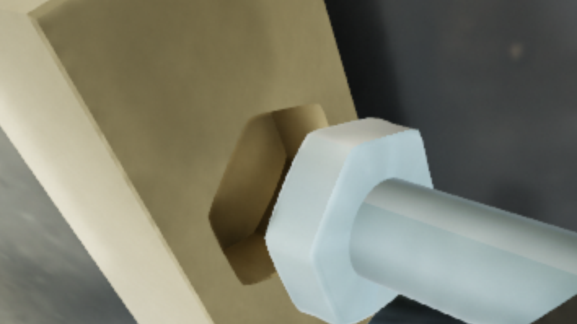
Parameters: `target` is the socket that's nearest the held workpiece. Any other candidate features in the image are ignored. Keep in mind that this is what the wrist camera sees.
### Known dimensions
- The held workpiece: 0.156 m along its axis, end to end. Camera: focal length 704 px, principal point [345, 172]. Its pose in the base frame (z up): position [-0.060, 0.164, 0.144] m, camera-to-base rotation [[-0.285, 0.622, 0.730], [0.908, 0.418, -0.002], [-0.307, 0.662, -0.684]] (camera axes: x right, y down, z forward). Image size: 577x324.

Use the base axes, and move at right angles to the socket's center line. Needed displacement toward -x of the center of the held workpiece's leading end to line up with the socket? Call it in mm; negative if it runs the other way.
-9.3
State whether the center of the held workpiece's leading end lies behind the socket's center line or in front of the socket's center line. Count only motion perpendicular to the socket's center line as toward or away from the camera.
In front
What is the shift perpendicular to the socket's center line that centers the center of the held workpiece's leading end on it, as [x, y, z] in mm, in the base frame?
[9.3, 9.2, -8.7]
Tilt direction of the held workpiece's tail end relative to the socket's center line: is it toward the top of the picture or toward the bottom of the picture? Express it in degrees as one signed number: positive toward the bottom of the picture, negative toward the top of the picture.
0
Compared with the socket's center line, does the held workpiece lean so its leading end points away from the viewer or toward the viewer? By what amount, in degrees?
1 deg away
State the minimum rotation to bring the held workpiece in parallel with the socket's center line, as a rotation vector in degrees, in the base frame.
[-1, 0, -1]
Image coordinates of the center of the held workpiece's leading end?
[328, 208]
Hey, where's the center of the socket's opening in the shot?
[282, 193]
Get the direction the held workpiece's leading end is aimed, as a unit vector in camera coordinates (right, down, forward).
[-0.76, -0.24, 0.60]
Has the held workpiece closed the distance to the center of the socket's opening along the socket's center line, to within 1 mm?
No
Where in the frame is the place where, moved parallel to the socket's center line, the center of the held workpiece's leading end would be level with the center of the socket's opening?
[233, 175]
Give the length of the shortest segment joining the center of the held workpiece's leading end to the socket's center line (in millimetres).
15.7
